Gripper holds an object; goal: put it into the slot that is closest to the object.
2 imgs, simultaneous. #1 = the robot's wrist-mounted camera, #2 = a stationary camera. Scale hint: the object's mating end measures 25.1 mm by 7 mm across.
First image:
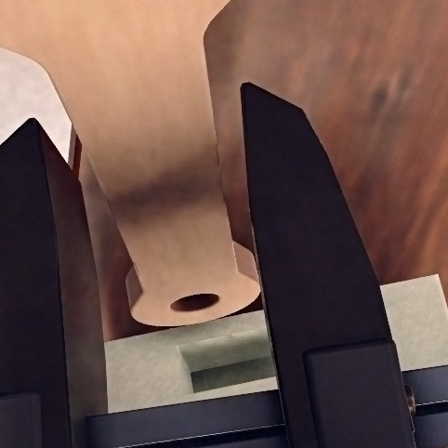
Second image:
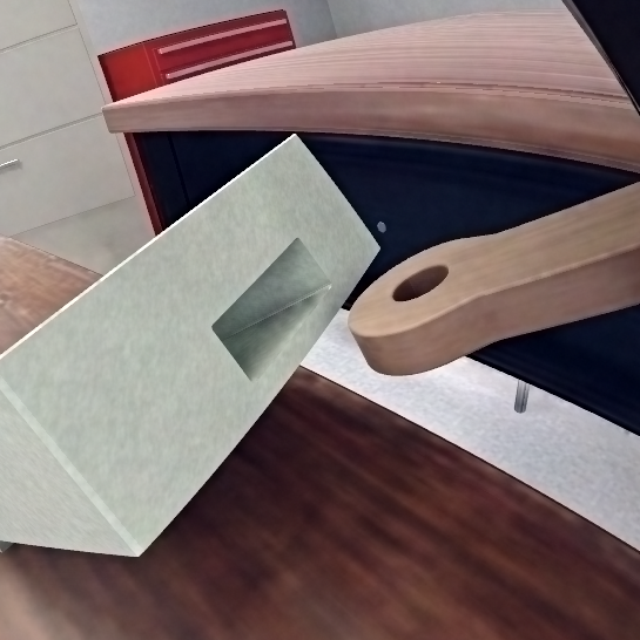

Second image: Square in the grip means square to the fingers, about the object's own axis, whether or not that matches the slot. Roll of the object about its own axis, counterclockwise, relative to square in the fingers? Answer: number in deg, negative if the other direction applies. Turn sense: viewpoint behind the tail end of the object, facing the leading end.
4
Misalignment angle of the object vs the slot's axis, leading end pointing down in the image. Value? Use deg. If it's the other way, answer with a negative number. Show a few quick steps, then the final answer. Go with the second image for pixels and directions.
Leading end at [362, 322]
30 mm back along its center line: [536, 271]
If it were straight, that would be at [526, 248]
The difference has a component of 25.9 px down in the image
At about 7.97 px/mm, that's 25.9 / 7.97 = 3.2 mm
Its tail end leans asin(3.2 / 30) = 6° that way, so its leading end points up in the image
Final answer: -6
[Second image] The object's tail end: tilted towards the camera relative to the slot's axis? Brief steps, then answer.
Leading end at [362, 322]
30 mm back along its center line: [536, 271]
If it were straight, that would be at [526, 248]
The difference has a component of 2.0 px away from the camera
At about 2.07 px/mm, that's 2.0 / 2.07 = 1.0 mm
Its tail end leans asin(1.0 / 30) = 2° that way, so its leading end points towards the camera
Final answer: No
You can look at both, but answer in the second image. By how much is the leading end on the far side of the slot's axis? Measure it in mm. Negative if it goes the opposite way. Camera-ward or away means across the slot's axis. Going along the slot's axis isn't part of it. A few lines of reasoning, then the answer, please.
Leading end at [362, 322], slot at [279, 303]
Gap along the axis ≈ 5.6 mm
Pushed straight in, it lands at [337, 333]
Its miss has a component of 40.8 px away from the camera
Scale that way ≈ 3.89 px/mm
Offset = 40.8 / 3.89 = 10.5 mm
Final answer: 10.5
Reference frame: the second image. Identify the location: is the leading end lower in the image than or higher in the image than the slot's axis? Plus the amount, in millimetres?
8.1 mm lower
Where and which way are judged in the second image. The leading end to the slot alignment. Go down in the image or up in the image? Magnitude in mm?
8.1 mm up
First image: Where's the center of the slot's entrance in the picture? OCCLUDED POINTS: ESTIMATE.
[246, 356]
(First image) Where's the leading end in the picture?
[199, 306]
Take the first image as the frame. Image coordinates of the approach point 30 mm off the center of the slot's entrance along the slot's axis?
[242, 330]
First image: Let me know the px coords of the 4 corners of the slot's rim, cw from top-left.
[174, 345], [308, 318], [320, 367], [183, 395]
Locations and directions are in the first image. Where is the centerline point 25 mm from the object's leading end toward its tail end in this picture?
[186, 263]
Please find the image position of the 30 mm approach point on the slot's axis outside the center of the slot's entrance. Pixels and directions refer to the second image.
[439, 217]
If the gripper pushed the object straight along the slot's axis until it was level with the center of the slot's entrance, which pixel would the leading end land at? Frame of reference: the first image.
[201, 312]
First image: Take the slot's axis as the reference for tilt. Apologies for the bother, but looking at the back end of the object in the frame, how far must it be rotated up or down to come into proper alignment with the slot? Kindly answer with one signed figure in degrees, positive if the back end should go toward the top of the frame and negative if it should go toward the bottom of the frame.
-6°
